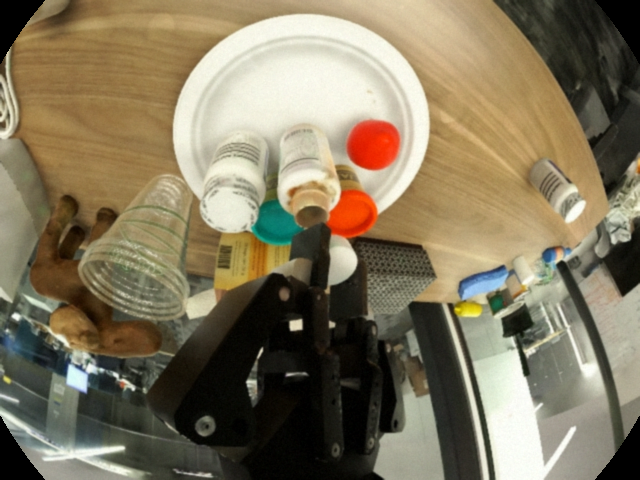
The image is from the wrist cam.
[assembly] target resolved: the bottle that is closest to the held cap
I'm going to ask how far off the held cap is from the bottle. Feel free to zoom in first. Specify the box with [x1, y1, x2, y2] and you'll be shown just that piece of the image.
[270, 160, 400, 290]
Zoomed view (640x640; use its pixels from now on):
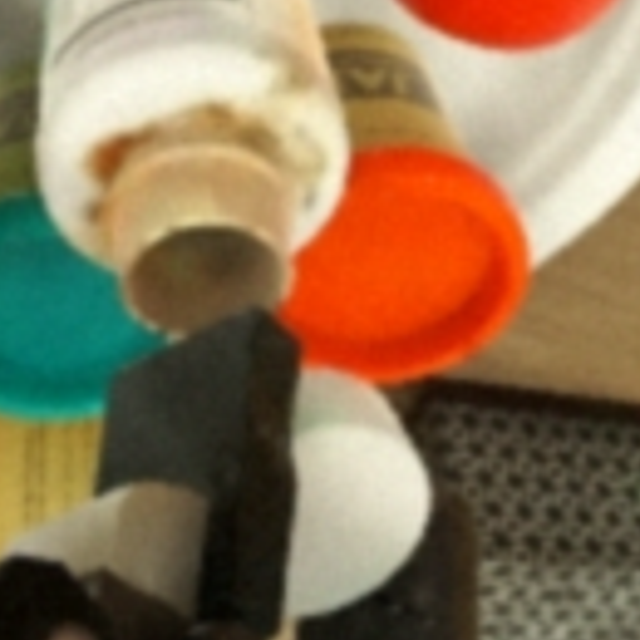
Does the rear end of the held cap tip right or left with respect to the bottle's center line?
right
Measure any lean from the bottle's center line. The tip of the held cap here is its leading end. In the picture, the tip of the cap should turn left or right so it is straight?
right
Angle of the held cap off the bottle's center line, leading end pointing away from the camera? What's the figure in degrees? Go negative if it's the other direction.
14
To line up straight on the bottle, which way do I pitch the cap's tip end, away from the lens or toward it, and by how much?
Toward the lens, 14°
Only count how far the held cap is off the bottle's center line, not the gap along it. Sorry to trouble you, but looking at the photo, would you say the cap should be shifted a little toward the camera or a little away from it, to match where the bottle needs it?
toward
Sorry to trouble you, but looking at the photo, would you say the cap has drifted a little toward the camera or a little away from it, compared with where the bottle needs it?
away
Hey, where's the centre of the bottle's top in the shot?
x=206, y=283
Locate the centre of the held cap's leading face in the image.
x=286, y=467
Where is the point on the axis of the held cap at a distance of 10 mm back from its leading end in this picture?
x=313, y=522
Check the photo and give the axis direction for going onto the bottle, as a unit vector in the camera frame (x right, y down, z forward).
[-0.09, -0.76, 0.64]
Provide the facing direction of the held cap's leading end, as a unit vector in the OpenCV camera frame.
[-0.27, -0.54, 0.80]
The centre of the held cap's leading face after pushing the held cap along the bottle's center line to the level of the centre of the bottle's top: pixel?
x=264, y=314
